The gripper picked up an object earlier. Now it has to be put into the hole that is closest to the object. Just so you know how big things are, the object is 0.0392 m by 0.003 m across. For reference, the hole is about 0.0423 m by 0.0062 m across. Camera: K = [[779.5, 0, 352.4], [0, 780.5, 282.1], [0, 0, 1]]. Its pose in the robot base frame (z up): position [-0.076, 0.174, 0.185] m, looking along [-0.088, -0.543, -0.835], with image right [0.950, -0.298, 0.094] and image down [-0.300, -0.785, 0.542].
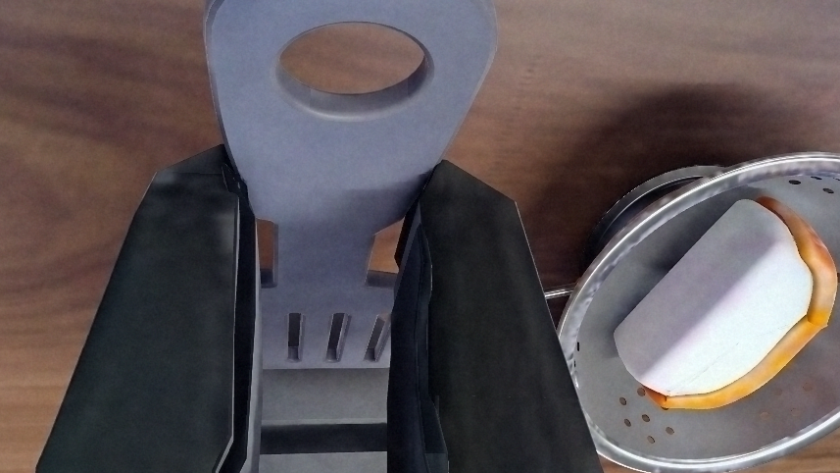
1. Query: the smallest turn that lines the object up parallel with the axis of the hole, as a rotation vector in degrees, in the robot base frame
[-2, 1, -1]
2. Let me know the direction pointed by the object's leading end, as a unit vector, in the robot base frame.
[-0.28, -0.78, -0.56]
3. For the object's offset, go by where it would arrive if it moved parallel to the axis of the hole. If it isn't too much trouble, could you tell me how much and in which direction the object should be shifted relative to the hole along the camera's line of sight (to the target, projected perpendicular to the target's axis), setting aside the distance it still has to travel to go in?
14.2 mm toward the camera
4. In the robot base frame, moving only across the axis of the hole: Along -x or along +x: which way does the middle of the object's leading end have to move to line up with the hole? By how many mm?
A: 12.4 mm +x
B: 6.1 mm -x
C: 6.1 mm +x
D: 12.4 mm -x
B
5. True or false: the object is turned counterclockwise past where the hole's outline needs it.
False
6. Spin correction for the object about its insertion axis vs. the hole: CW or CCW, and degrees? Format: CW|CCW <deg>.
CCW 2
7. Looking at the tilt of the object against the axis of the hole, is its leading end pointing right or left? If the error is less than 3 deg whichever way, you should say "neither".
neither
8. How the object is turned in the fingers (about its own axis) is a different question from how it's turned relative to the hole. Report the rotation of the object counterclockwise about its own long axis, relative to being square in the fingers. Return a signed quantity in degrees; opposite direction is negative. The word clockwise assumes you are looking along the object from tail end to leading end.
1
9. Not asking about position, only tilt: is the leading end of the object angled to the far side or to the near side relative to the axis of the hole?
Far side
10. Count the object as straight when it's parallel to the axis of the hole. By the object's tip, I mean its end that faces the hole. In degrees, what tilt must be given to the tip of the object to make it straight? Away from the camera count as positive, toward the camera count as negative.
-2°
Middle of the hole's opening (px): (292,436)
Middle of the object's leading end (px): (311,362)
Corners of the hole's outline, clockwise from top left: (172,422), (407,417), (410,450), (171,457)
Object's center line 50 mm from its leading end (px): (324,248)
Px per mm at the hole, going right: 5.6
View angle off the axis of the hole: 14 deg
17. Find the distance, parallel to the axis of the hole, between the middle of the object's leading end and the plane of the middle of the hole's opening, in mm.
Can't tell exactly when looking along the axis: roughly 0 to 11 mm. A side view would help.
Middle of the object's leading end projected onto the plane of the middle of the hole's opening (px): (311,363)
